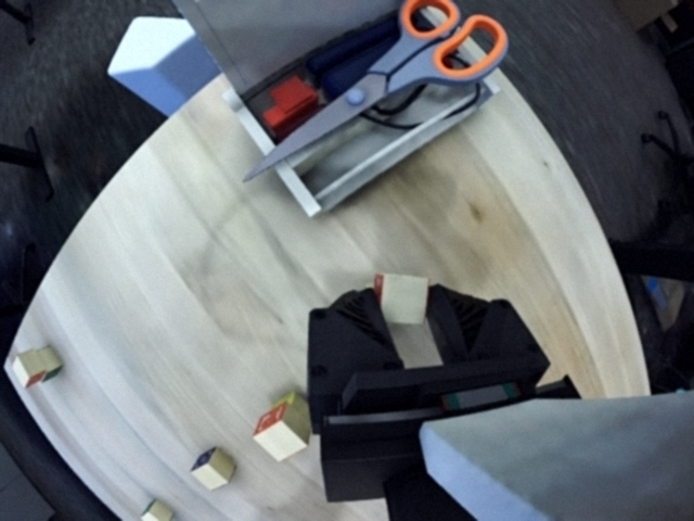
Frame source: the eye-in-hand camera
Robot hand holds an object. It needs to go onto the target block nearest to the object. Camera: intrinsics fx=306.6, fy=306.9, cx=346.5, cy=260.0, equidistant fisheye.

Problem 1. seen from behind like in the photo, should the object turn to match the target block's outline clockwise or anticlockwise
anticlockwise
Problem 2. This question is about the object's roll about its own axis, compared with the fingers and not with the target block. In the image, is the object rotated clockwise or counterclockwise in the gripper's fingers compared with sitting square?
clockwise
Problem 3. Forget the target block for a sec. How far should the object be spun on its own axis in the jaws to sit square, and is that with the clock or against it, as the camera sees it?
6 degrees against the clock
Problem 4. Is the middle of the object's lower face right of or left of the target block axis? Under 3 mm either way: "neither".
neither
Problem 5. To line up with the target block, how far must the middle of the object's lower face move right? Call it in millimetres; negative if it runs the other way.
-1.6
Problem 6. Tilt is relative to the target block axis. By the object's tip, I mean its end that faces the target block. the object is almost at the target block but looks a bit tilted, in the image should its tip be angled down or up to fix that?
its tip should be angled up.
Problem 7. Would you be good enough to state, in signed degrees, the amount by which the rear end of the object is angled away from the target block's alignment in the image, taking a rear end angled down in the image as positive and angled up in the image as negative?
-4°
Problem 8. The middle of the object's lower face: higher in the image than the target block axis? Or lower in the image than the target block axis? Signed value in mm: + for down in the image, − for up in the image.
-9.5
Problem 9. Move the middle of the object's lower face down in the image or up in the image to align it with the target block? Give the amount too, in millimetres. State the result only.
Down, 9.5 mm
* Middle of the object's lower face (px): (393, 295)
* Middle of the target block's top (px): (390, 307)
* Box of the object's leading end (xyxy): [371, 273, 416, 316]
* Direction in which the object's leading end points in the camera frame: [-0.08, 0.01, 1.00]
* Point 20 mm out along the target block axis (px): (396, 314)
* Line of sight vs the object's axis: 14°
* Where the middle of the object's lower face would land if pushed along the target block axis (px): (393, 294)
